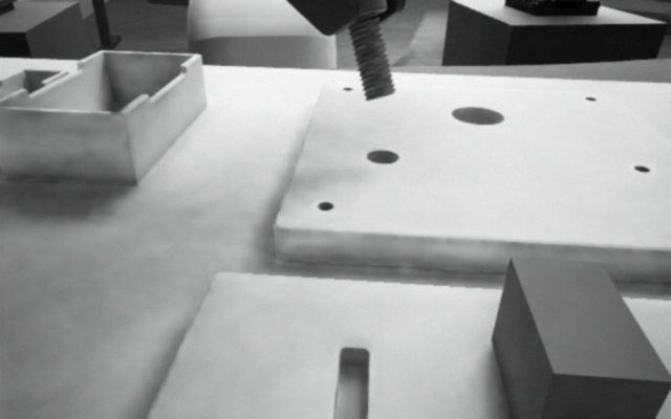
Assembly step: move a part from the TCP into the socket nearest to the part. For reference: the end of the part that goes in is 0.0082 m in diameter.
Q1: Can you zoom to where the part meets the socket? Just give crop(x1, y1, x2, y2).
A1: crop(260, 0, 500, 240)
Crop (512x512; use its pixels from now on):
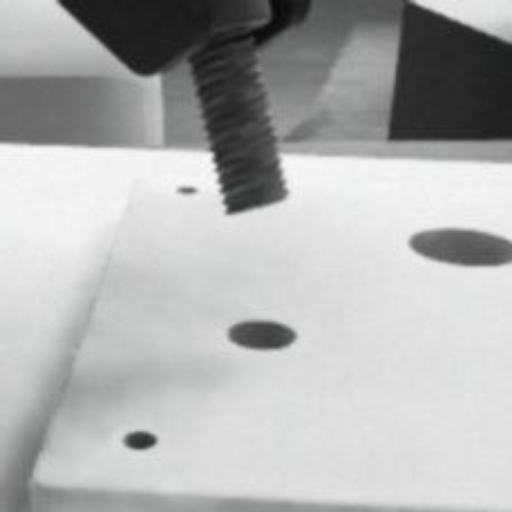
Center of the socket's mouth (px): (261, 334)
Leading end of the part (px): (258, 206)
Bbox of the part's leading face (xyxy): [224, 197, 292, 215]
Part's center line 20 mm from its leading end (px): (217, 35)
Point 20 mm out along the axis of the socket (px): (272, 181)
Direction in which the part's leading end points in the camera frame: [0.26, 0.93, 0.25]
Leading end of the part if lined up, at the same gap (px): (270, 203)
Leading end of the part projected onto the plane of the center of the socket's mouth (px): (249, 338)
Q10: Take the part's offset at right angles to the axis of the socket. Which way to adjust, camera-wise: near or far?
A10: Far.
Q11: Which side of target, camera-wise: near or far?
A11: Near.
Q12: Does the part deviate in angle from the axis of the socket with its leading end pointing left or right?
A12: Right
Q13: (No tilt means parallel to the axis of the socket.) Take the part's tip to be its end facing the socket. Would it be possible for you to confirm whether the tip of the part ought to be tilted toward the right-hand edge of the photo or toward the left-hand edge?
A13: It ought to be tilted toward the left-hand edge.
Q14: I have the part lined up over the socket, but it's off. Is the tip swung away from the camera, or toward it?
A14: Toward the camera.
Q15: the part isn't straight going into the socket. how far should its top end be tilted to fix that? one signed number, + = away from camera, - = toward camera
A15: -14°
